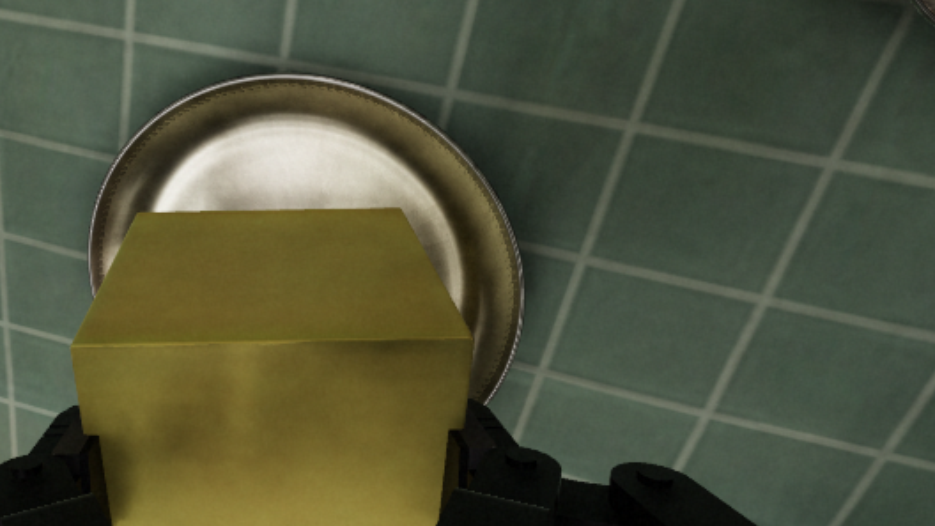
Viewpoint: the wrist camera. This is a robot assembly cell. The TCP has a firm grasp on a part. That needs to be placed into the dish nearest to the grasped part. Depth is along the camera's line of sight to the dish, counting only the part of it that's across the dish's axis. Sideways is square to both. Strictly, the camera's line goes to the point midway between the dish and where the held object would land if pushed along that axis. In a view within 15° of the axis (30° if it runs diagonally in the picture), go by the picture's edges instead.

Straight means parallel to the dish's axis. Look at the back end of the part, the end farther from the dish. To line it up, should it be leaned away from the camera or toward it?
Away

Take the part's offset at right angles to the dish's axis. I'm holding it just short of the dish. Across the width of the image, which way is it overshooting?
To the left.

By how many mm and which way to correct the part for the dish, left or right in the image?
1 mm right

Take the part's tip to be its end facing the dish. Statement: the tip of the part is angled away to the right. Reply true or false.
false

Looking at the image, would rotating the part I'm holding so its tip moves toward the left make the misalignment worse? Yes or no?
Yes
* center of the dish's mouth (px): (287, 299)
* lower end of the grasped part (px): (269, 324)
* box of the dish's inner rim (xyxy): [92, 82, 511, 469]
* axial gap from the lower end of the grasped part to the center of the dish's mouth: 18 mm
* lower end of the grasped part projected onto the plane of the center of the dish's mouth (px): (283, 297)
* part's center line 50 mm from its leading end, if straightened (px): (215, 431)
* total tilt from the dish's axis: 14.6°
